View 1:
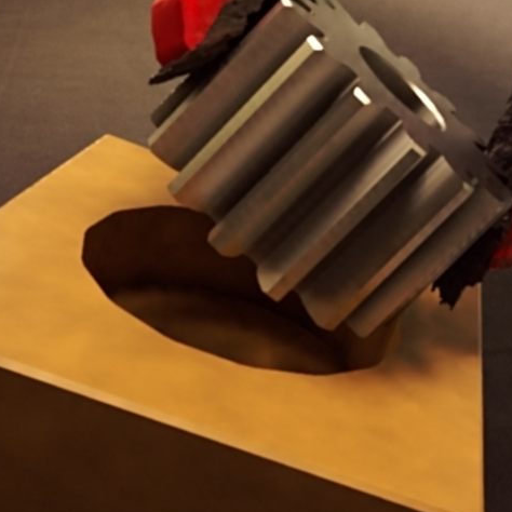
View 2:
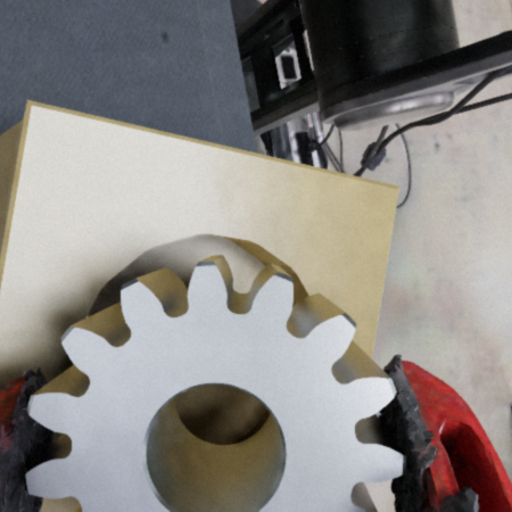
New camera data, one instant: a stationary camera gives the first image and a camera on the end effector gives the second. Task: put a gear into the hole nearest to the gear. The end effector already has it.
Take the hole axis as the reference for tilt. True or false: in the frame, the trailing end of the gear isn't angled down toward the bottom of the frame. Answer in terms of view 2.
True
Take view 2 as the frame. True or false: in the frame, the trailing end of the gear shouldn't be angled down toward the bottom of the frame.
False
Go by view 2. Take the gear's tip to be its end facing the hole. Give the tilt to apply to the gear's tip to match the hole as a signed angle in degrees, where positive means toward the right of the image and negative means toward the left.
-22°
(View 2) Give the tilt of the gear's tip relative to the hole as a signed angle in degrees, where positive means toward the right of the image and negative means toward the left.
+22°
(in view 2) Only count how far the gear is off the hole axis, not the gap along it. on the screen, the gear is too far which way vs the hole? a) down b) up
a
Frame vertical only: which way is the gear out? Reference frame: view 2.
Toward the bottom
